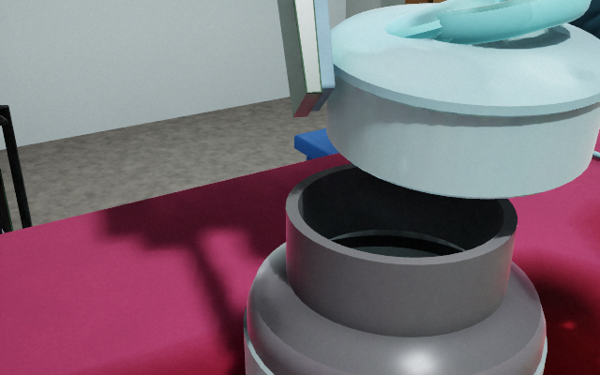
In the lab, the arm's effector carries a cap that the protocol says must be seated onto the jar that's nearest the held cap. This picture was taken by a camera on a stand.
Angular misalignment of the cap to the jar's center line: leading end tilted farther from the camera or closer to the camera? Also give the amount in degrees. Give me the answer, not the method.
farther, 5.2 deg

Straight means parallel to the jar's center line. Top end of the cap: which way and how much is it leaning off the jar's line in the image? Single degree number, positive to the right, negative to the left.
1.9°

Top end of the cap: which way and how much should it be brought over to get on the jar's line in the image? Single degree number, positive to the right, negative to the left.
-1.9°
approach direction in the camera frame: [0.00, 0.91, 0.42]
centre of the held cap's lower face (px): (454, 133)
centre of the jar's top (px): (399, 204)
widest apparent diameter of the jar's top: 231 px
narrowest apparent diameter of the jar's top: 103 px
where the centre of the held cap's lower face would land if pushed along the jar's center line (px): (448, 194)
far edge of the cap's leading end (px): (455, 86)

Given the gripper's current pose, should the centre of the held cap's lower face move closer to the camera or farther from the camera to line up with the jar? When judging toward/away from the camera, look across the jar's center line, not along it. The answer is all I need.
closer

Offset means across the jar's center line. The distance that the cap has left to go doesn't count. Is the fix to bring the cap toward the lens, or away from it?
Toward the lens, 8.7 mm.
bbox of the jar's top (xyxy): [285, 161, 516, 264]
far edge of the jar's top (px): (406, 161)
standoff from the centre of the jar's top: 16.6 mm
